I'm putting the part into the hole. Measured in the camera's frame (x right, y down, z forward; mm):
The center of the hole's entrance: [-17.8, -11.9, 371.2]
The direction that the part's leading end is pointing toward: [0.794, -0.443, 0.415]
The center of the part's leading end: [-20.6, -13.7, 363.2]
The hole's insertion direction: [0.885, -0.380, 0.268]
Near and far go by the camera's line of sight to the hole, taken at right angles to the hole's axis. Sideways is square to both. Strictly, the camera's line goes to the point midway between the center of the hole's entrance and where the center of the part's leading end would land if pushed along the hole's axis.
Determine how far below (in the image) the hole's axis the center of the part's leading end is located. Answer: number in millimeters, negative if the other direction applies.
-3.2
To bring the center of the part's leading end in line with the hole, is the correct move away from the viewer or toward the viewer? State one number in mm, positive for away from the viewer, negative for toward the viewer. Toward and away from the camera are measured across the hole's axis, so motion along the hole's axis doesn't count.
7.0
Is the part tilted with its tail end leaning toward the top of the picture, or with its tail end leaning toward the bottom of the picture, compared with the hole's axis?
down
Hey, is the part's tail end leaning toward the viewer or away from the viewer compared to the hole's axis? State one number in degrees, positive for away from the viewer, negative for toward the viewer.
-9
